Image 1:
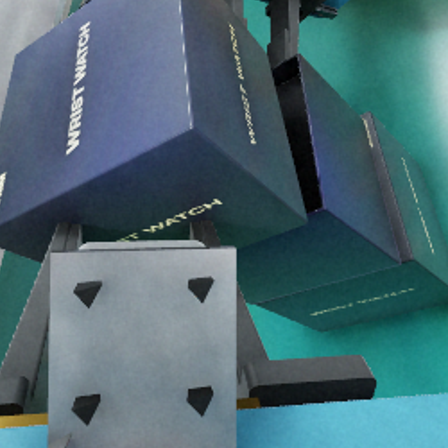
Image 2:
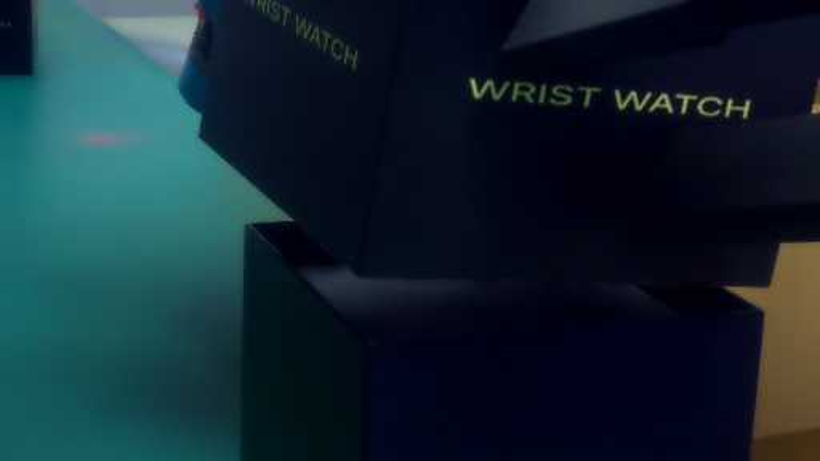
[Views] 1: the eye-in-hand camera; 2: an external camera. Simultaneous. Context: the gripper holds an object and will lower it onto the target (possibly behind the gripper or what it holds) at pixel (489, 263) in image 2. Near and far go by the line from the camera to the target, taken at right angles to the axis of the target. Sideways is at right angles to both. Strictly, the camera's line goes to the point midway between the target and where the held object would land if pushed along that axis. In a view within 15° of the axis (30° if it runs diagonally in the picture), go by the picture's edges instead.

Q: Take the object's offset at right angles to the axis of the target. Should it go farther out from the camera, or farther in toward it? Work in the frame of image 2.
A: Farther out from the camera, 12 mm.
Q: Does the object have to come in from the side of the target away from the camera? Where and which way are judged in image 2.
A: No
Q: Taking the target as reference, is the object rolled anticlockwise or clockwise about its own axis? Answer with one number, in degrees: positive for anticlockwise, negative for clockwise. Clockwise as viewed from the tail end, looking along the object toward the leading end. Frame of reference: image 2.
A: +4
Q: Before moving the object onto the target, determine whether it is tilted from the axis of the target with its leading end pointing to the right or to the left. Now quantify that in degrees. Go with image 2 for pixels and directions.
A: 7° left
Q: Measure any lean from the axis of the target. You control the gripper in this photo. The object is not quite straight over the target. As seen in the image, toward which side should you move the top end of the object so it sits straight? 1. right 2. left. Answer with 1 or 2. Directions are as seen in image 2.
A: 2
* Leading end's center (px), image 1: [196, 167]
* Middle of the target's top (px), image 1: [231, 158]
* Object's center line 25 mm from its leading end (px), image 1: [162, 142]
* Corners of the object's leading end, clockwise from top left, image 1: [123, 130], [267, 52], [309, 223], [119, 292]
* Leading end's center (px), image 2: [470, 209]
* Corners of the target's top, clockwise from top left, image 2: [241, 221], [583, 201], [770, 311], [365, 345]
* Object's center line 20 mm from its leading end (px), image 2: [487, 118]
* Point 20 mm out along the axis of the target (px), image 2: [494, 175]
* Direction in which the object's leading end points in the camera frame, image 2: [-0.17, 0.95, 0.27]
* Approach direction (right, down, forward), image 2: [-0.04, 0.96, 0.27]
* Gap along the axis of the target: 15 mm
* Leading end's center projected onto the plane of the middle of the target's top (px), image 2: [466, 278]
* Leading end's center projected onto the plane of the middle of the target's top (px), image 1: [217, 180]
